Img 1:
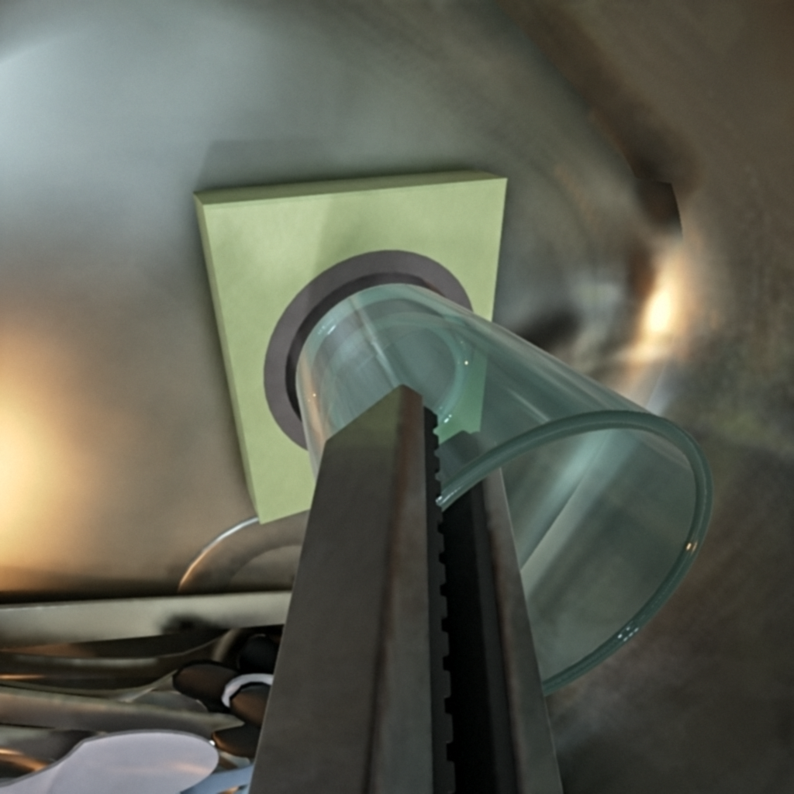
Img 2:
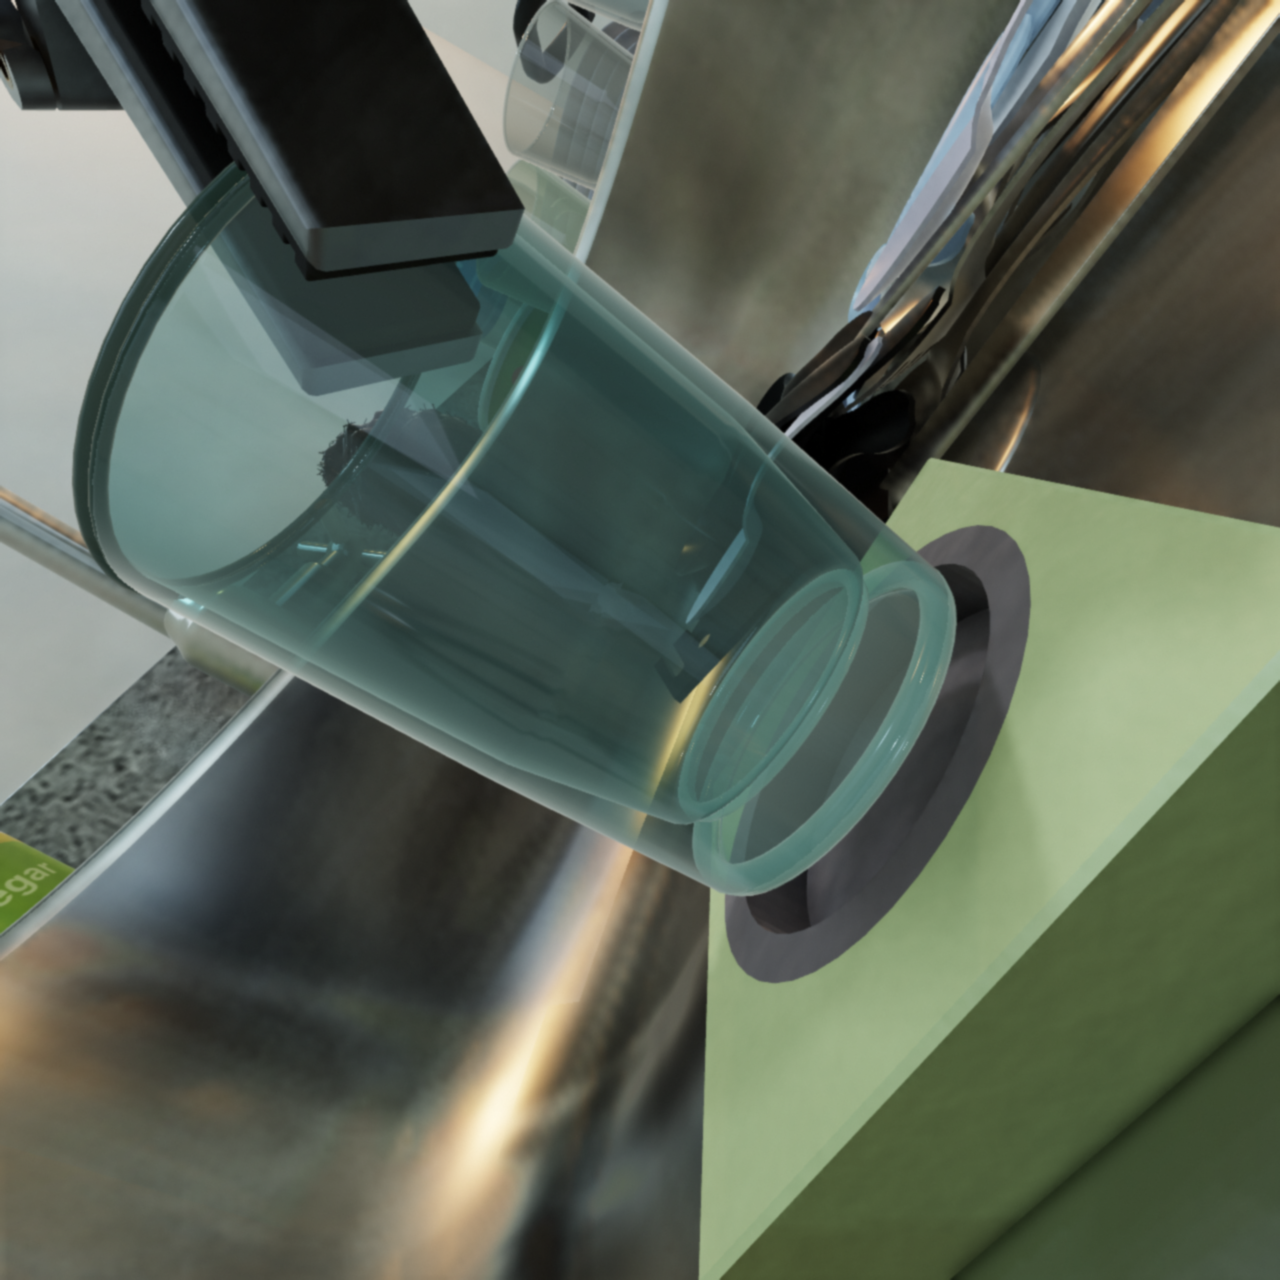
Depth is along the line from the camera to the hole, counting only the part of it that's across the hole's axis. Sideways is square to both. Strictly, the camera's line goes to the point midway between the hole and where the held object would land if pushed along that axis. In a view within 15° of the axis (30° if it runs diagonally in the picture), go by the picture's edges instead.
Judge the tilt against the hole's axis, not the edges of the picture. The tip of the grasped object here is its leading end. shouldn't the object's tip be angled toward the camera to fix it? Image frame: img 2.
yes

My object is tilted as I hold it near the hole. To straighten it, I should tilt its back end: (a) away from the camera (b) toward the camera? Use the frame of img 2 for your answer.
a

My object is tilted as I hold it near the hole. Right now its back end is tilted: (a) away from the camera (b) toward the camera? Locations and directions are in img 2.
b

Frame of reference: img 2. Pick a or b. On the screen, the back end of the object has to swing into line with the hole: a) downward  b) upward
a
